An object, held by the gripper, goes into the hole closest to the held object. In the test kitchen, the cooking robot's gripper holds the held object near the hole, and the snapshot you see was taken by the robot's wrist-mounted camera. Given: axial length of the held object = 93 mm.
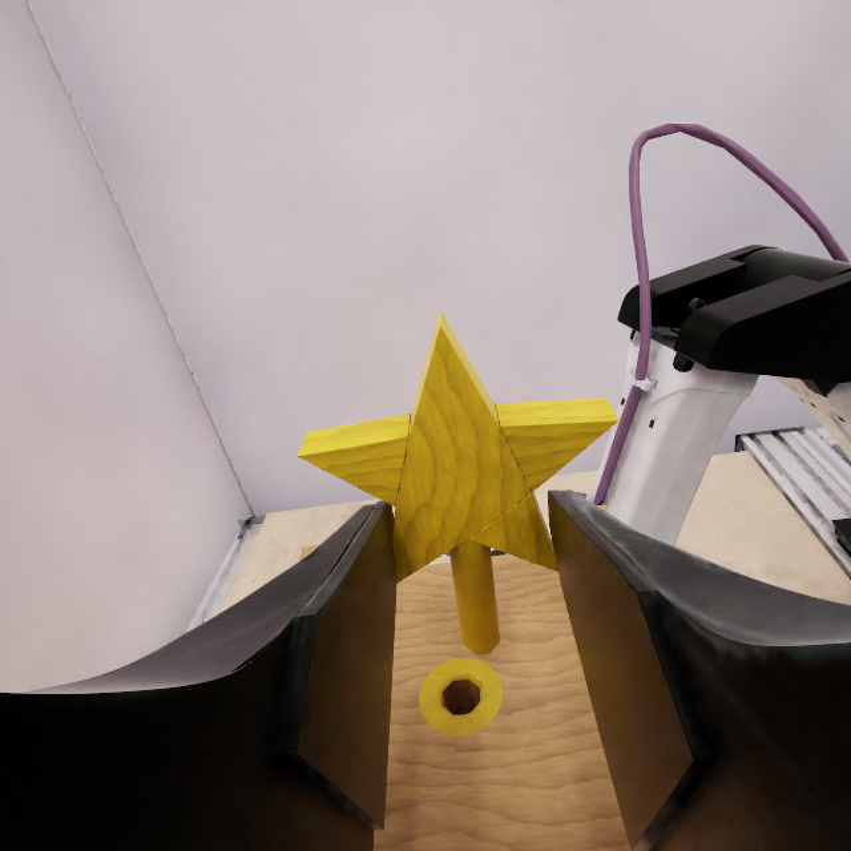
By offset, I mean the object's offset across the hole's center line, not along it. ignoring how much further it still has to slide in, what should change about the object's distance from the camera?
make it closer
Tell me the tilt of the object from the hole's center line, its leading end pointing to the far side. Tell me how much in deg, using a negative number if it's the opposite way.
-1
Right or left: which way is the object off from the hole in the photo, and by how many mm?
Right, 9.2 mm
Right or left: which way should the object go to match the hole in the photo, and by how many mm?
Left, 9.2 mm
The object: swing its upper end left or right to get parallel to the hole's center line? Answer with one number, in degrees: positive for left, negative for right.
4
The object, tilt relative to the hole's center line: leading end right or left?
left
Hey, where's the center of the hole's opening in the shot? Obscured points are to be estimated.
[460, 694]
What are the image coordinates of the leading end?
[482, 643]
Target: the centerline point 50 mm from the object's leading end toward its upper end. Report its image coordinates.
[462, 493]
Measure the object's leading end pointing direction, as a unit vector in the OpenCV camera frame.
[0.14, 0.88, 0.46]
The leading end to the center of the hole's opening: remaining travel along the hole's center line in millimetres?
15.2 mm
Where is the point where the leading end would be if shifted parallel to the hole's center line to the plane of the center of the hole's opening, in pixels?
[490, 679]
